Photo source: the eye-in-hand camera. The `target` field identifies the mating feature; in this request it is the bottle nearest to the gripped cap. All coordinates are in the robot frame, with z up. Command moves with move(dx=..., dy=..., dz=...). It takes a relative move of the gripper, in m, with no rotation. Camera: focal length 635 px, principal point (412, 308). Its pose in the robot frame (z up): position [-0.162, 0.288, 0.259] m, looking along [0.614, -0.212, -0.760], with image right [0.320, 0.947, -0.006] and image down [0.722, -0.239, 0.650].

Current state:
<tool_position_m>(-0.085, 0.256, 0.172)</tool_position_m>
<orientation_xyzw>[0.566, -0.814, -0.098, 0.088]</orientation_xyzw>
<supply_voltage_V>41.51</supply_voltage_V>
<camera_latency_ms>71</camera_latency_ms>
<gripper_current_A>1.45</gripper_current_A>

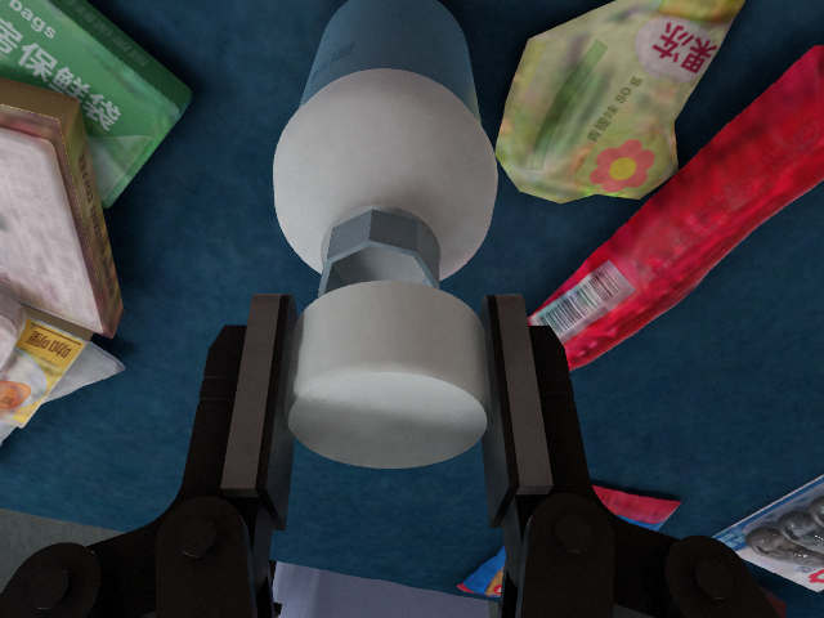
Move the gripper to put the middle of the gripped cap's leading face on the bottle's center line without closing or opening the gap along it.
move(dx=0.014, dy=-0.009, dz=0.000)
